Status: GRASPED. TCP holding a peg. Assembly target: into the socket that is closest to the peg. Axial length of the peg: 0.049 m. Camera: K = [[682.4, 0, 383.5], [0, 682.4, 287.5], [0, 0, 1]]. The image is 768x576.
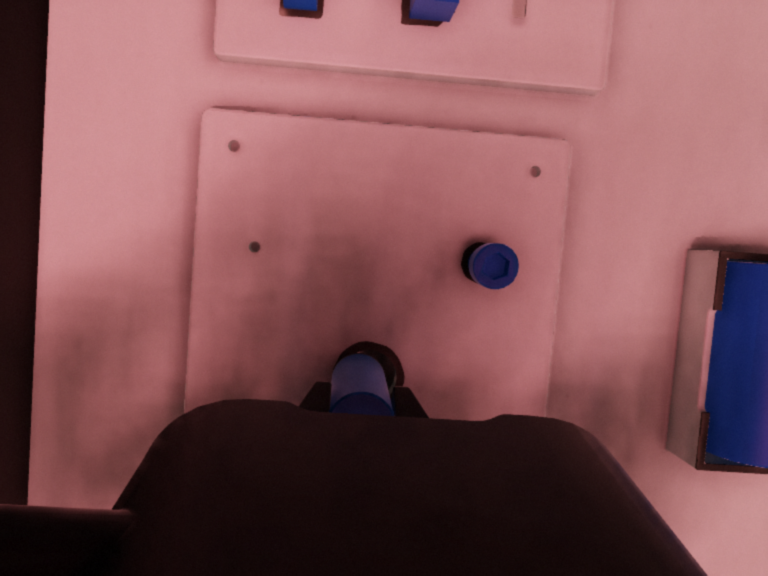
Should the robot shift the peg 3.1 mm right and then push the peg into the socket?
Yes. It's already straight, so go ahead.

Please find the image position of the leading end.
(358, 378)

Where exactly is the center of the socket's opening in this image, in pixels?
(368, 377)

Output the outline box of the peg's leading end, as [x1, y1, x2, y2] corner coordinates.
[332, 352, 384, 404]

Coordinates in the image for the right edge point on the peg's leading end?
(384, 378)

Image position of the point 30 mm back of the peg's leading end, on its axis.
(359, 404)

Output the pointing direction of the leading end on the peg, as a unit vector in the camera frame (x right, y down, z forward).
[-0.05, -0.09, 1.00]

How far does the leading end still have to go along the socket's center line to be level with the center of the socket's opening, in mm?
Unclear from nearly end-on: about 0 to 18 mm. A side view would help.

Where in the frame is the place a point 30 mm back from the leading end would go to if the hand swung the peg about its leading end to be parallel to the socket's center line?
(360, 402)

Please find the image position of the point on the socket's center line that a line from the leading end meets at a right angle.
(368, 378)

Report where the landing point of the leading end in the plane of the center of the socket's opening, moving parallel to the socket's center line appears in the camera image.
(358, 377)
